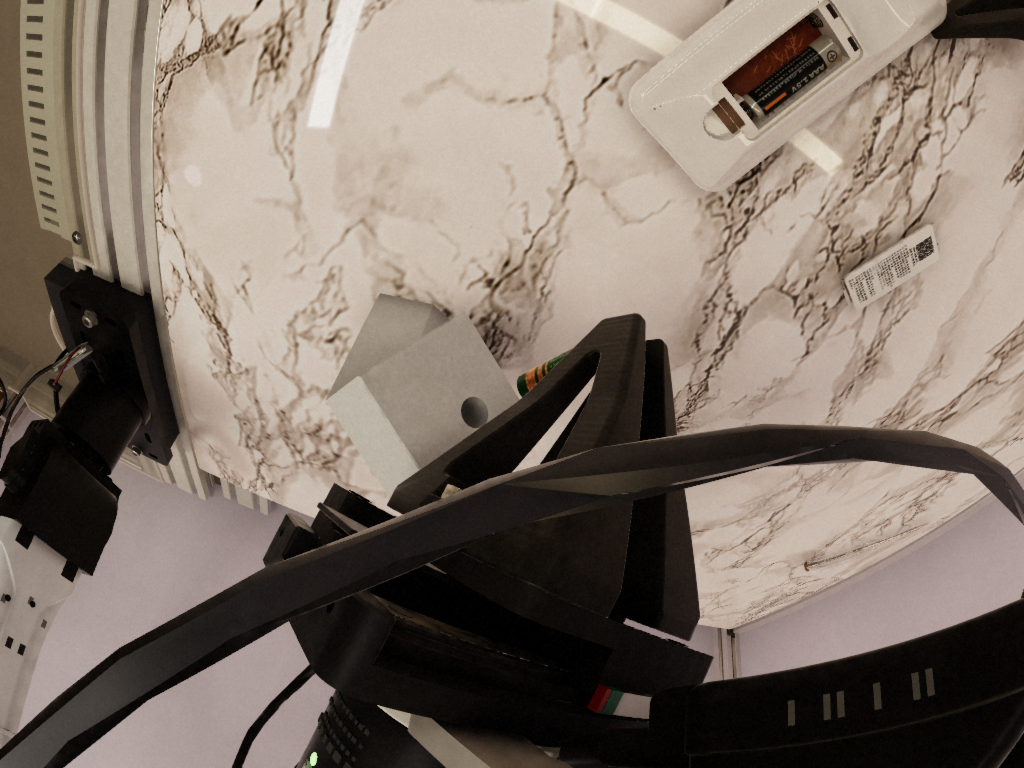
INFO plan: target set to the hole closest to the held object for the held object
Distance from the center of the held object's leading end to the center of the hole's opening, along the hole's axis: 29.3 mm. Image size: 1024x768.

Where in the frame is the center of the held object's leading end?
(525, 389)

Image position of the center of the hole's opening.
(474, 412)

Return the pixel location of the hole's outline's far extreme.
(487, 408)

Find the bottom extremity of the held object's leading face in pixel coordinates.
(531, 404)

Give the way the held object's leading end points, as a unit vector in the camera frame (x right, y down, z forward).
[-0.69, 0.35, 0.63]

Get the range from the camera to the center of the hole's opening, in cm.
18.4 cm

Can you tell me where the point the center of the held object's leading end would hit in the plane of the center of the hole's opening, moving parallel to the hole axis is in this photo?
(477, 406)

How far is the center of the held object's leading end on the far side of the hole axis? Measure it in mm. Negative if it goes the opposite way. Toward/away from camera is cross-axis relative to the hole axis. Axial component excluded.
2.0

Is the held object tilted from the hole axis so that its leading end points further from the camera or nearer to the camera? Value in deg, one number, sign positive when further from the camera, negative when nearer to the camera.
-11

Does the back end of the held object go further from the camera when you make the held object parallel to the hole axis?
no

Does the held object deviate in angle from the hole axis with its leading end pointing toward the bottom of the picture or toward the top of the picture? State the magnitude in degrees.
down, 5 deg

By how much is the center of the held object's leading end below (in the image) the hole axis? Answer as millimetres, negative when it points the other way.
-1.7

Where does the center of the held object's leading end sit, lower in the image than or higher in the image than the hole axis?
higher
